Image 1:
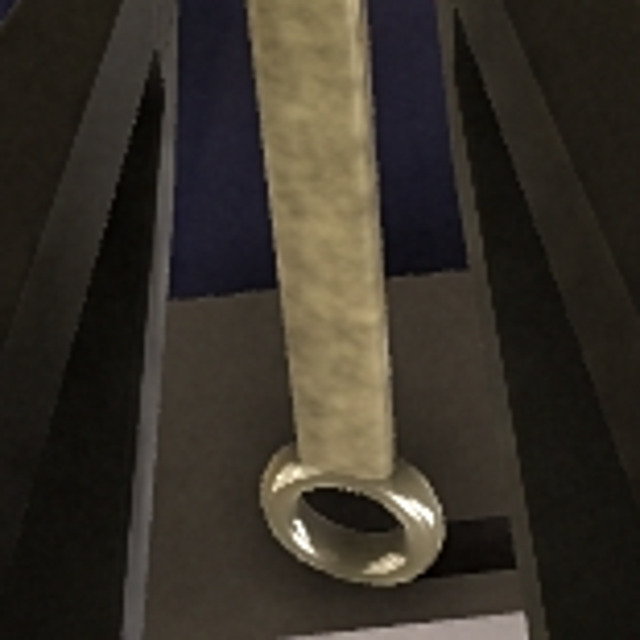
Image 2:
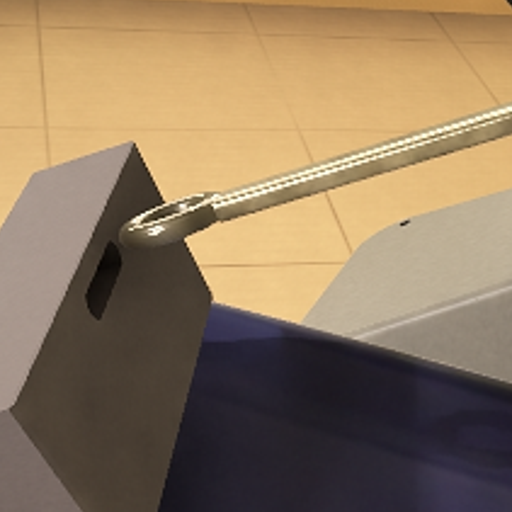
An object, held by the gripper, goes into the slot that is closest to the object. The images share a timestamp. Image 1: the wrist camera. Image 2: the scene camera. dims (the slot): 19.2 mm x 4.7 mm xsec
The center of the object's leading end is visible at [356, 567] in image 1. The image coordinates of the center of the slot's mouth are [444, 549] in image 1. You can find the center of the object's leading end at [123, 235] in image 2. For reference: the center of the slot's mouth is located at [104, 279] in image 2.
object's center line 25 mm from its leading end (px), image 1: [341, 403]
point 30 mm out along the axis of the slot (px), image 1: [427, 349]
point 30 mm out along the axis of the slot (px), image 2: [282, 226]
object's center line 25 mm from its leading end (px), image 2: [265, 192]
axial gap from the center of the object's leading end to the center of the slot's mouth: 0.2 cm
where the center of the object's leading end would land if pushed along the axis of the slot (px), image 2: [110, 239]
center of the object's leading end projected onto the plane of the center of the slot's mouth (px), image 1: [358, 582]

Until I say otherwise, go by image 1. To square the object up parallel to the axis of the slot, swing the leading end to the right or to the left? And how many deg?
right, 1°

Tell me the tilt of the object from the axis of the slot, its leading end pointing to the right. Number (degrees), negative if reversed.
-1

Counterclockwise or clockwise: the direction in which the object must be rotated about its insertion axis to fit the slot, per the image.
counterclockwise

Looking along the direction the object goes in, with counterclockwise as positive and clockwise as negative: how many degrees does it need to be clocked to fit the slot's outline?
14°

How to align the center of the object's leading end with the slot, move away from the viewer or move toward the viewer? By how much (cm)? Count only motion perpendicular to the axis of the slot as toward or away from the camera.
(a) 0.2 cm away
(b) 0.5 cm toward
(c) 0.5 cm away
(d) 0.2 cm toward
a

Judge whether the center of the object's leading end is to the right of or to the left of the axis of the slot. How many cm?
left, 0.9 cm

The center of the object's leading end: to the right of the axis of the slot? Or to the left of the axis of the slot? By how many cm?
left, 0.9 cm

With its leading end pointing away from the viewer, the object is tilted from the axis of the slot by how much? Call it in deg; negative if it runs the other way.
+1

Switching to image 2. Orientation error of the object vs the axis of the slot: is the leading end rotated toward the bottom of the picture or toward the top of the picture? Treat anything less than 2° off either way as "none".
none
